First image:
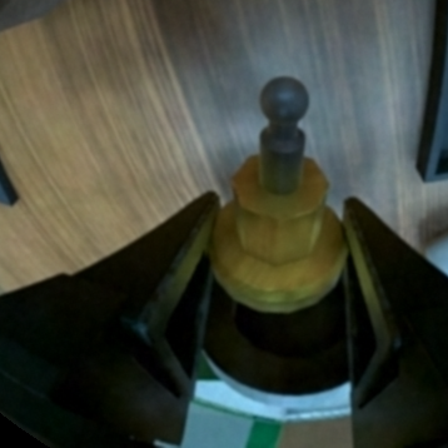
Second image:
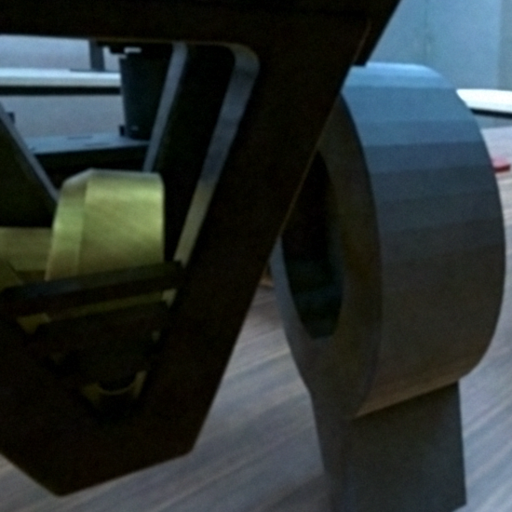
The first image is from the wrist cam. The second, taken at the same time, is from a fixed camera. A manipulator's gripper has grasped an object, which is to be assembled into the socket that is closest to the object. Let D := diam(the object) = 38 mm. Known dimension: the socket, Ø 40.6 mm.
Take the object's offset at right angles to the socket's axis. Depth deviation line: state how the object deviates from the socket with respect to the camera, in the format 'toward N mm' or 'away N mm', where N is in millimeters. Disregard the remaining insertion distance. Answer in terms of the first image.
away 3.8 mm
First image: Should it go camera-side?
Yes.
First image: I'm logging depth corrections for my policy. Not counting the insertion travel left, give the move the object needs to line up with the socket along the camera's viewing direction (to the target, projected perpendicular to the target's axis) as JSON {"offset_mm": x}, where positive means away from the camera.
{"offset_mm": -3.8}
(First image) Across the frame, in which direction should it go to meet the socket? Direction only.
right
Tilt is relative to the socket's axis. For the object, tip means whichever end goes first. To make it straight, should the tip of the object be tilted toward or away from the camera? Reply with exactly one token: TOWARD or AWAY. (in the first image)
TOWARD
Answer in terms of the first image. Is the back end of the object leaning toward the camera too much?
Yes
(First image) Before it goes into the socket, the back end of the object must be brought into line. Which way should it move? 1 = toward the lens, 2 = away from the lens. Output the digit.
2
